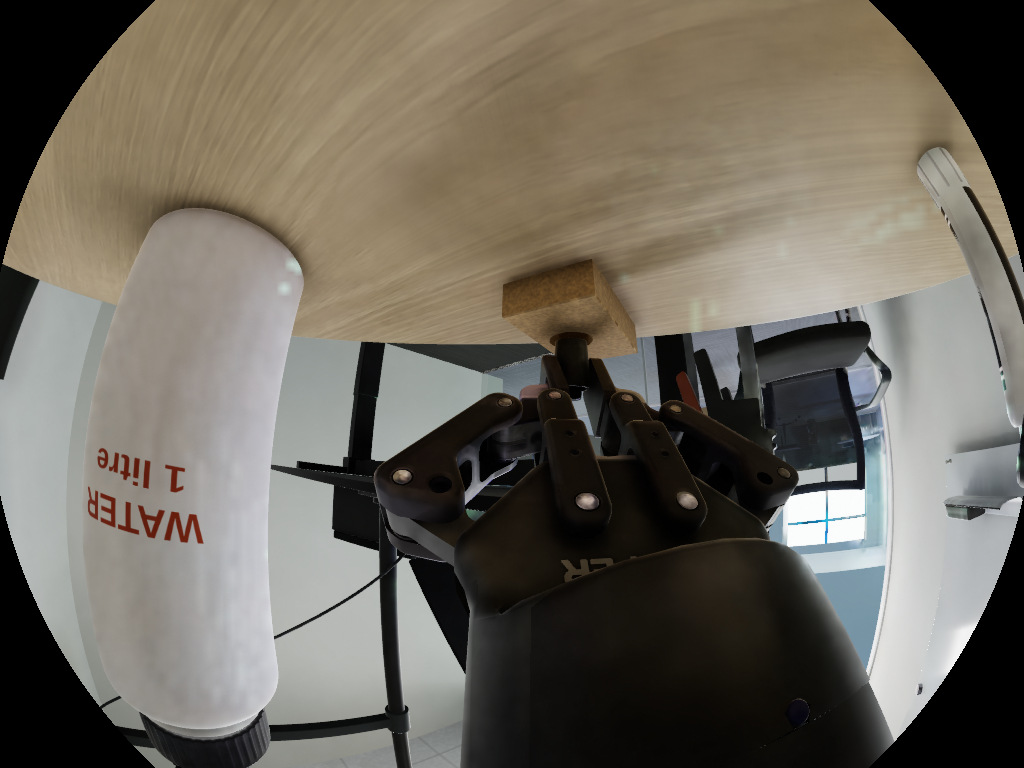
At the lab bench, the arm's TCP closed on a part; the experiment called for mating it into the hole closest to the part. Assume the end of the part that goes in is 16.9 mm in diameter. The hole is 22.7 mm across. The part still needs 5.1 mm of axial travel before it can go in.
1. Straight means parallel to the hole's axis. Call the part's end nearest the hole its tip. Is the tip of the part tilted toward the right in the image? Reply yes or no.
yes

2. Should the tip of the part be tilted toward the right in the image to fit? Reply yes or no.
no

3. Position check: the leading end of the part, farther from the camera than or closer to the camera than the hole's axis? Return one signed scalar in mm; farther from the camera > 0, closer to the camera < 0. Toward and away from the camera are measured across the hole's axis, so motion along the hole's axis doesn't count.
-10.3

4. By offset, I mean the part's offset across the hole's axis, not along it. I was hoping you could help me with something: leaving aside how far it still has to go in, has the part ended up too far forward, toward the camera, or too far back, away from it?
forward

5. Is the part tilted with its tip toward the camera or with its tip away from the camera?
It's tilted 5° with its tip toward the camera.

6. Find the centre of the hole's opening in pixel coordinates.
[571, 340]

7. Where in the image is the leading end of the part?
[571, 342]

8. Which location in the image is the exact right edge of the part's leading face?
[587, 342]

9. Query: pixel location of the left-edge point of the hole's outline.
[549, 341]

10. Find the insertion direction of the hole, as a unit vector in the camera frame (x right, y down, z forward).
[0.02, -0.96, 0.27]

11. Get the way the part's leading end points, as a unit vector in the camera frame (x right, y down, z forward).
[0.04, -0.98, 0.18]

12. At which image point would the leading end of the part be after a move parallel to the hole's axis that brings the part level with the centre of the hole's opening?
[570, 332]
